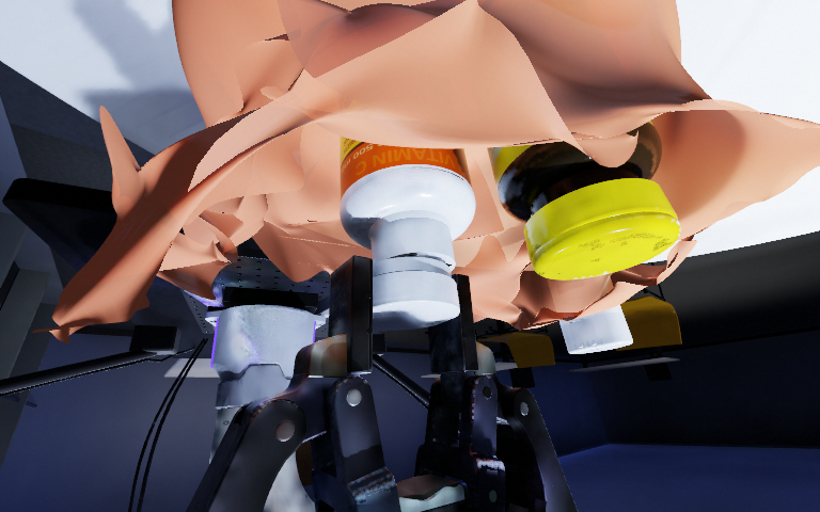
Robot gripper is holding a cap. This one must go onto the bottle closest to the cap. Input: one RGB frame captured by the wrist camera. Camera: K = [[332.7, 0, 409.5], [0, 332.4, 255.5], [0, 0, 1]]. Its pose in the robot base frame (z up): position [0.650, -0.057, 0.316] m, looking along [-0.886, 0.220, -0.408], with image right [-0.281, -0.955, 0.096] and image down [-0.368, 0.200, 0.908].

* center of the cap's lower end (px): [403, 276]
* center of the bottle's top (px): [414, 269]
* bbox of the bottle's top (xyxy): [372, 252, 455, 284]
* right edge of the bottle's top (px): [455, 265]
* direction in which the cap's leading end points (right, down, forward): [-0.08, -0.90, 0.42]
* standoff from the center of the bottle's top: 2 mm
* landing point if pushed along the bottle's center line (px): [403, 272]

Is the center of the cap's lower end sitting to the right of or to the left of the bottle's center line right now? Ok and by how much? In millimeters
4 mm left

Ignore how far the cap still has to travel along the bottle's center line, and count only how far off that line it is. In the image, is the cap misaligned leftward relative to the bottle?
Yes

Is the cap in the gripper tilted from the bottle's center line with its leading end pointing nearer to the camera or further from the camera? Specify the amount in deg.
1 degree further

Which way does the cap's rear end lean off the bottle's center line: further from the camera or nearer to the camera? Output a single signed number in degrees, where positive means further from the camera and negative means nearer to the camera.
-1

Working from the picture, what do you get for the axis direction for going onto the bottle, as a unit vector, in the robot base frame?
[0.00, 0.00, -1.00]

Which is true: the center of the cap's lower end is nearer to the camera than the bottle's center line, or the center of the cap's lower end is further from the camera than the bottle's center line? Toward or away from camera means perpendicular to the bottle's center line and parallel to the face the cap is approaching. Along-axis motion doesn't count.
further

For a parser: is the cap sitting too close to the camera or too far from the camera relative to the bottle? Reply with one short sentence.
It is too far from the camera.

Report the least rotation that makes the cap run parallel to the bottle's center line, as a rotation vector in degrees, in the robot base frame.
[1, -1, 0]

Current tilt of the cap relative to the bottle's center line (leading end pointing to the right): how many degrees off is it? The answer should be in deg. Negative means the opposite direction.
1

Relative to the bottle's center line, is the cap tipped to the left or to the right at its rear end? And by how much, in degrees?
1 degree left
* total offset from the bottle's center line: 5 mm
